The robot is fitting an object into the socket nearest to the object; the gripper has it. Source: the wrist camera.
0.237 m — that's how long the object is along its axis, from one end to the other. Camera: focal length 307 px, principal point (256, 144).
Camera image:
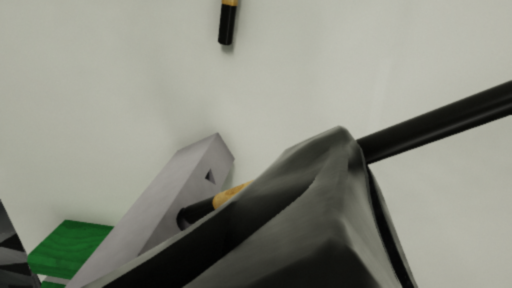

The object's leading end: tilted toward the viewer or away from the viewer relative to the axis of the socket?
Away
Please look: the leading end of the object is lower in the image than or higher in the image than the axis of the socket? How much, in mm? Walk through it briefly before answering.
Leading end at (189, 215), socket at (186, 221)
Gap along the axis ≈ 1.7 mm
Pushed straight in, it lands at (185, 216)
Its miss has a component of 4.9 px toward the top of the picture
Scale that way ≈ 2.56 px/mm
Offset = 4.9 / 2.56 = 1.9 mm
So: 1.9 mm higher
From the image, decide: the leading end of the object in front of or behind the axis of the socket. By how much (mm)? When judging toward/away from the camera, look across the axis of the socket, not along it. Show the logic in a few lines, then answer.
Leading end at (189, 215), socket at (186, 221)
Gap along the axis ≈ 1.7 mm
Pushed straight in, it lands at (185, 216)
Its miss has a component of 1.0 px away from the viewer
Scale that way ≈ 1.63 px/mm
Offset = 1.0 / 1.63 = 0.6 mm
So: 0.6 mm behind
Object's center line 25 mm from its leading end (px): (235, 198)
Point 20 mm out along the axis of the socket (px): (228, 207)
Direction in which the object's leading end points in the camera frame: [-0.77, 0.36, 0.53]
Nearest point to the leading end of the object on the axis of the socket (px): (189, 220)
